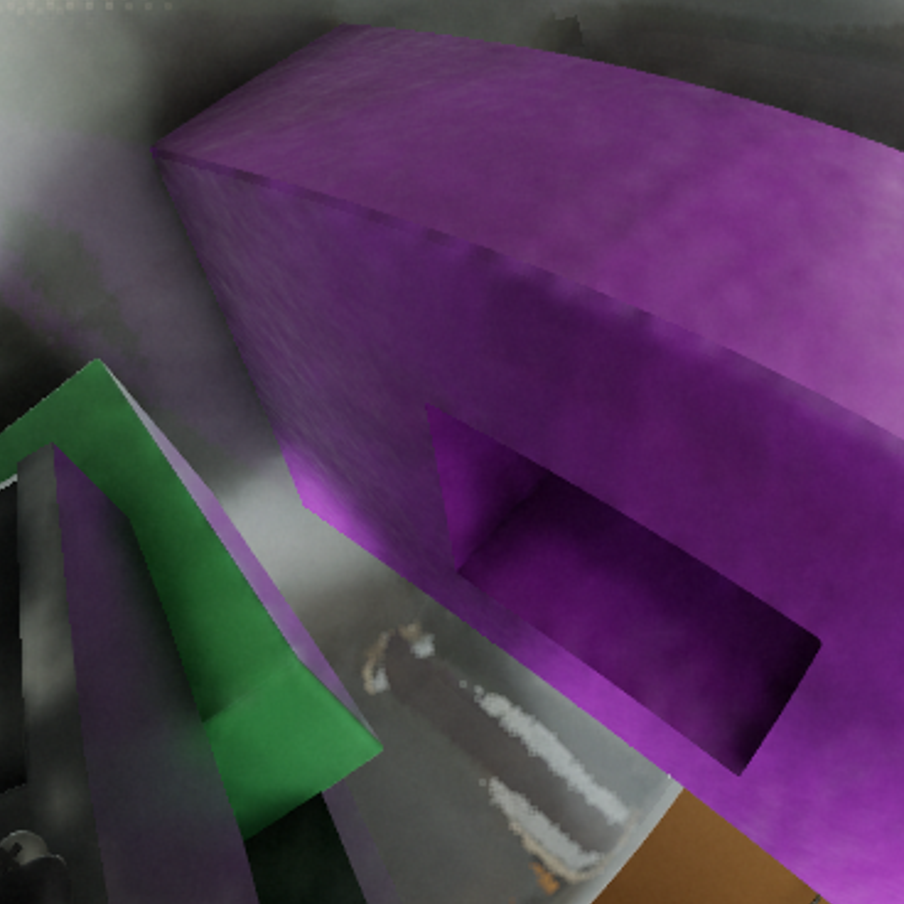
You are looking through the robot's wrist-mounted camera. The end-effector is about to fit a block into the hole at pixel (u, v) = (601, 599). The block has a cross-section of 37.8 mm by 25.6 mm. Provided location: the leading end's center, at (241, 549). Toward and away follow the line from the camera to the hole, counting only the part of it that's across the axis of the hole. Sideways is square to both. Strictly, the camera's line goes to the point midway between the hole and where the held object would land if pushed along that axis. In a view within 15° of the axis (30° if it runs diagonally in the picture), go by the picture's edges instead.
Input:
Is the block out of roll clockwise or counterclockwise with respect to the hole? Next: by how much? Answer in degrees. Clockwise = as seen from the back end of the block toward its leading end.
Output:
2° clockwise
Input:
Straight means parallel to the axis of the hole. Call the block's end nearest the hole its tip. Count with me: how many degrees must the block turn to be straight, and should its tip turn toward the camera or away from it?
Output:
13 degrees, away from the camera.
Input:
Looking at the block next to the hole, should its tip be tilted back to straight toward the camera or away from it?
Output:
Its tip should be tilted back away from the camera.
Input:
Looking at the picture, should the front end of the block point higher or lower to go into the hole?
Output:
higher
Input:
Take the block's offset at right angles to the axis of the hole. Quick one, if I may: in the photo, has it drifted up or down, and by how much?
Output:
Up, 28 mm
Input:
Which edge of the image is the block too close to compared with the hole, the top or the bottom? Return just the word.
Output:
top
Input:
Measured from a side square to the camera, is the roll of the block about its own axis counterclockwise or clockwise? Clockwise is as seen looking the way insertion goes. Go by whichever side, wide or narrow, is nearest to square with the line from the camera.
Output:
counterclockwise
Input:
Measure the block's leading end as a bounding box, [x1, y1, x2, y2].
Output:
[96, 354, 386, 749]
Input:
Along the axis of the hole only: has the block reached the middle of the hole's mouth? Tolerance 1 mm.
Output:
no
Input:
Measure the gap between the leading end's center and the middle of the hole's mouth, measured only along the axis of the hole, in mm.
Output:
22
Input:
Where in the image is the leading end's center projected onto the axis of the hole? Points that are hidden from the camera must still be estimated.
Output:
(449, 770)
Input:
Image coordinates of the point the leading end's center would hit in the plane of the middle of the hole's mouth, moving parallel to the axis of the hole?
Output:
(405, 397)
